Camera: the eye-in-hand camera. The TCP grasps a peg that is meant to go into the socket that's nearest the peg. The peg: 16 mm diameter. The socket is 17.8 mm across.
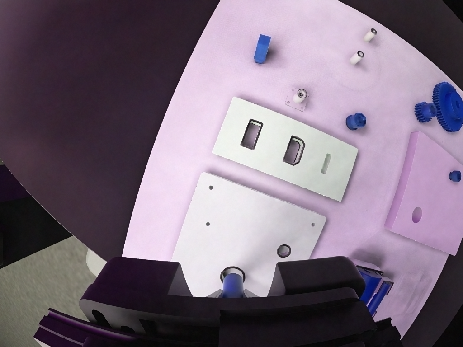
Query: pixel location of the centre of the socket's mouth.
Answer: (232, 277)
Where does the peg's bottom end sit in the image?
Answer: (233, 281)
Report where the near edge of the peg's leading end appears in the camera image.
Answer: (233, 272)
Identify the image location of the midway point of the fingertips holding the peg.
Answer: (232, 293)
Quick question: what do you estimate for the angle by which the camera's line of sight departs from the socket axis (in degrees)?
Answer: 29 degrees
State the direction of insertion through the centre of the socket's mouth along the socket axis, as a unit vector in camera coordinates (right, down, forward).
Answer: [0.02, -0.04, 1.00]
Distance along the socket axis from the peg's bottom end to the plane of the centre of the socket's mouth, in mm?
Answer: 10 mm
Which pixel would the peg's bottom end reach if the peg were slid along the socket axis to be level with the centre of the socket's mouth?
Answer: (233, 275)
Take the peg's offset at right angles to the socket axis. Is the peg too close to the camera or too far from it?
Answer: Too close
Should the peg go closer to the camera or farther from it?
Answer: Farther
